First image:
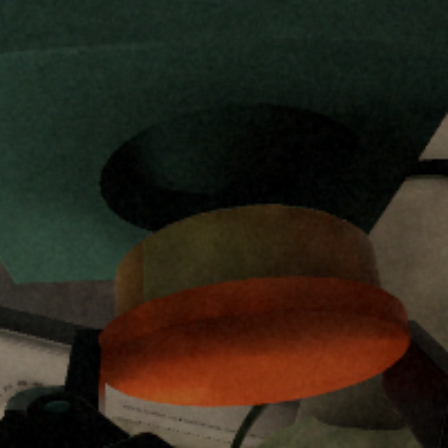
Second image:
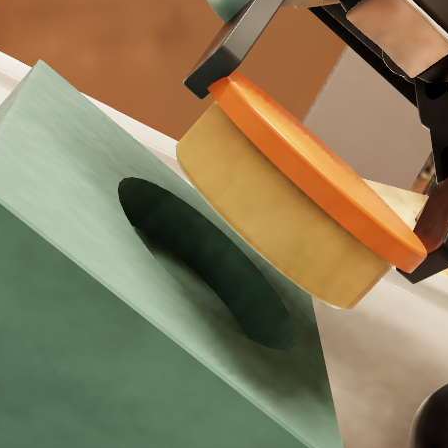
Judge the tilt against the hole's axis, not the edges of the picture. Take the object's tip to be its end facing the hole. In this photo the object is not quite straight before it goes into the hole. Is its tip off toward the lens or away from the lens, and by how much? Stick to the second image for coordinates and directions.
Toward the lens, 4°

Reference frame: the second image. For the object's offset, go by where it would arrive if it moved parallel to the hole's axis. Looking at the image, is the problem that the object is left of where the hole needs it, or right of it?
It's right of it.

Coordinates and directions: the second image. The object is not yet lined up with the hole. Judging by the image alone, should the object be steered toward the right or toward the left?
Toward the left

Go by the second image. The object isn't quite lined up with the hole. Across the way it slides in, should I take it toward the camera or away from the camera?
away
